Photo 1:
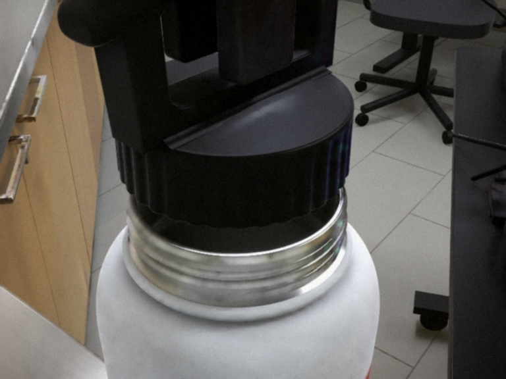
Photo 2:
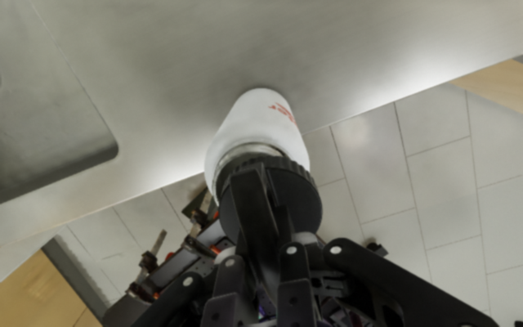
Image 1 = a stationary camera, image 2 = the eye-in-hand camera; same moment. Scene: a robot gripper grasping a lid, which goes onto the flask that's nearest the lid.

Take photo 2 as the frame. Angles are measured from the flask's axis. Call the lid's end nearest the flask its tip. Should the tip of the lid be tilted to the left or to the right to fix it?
The tip should be tilted to the left.

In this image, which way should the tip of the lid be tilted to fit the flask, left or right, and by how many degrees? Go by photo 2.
Left, 1.6 degrees

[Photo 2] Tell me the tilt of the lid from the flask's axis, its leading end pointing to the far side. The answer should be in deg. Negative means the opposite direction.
0.0

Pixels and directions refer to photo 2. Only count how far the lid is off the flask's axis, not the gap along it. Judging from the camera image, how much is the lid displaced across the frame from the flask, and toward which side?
11 mm toward the right

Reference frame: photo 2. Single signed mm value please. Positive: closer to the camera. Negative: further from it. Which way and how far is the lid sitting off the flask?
-5

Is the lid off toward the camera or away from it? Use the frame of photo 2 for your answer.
away

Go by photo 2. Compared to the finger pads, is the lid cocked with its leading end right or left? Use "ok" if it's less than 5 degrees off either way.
ok
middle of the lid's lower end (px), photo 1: (234, 161)
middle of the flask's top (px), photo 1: (237, 188)
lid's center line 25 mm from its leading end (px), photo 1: (234, 85)
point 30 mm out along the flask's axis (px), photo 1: (236, 92)
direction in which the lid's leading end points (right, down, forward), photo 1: [-0.02, 0.82, 0.57]
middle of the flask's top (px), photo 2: (254, 191)
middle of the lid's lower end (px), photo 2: (269, 198)
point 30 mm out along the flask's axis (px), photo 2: (252, 214)
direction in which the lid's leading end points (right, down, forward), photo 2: [0.05, -0.38, 0.92]
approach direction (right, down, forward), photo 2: [0.02, -0.38, 0.92]
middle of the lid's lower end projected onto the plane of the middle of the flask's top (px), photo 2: (269, 197)
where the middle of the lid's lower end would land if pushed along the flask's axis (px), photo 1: (234, 167)

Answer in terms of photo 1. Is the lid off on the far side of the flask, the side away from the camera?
Yes

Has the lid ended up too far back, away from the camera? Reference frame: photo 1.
Yes

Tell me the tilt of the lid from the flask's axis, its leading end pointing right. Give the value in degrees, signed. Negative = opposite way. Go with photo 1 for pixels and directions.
-0.8

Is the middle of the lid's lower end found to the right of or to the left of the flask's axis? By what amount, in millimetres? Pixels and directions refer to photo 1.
left, 1 mm
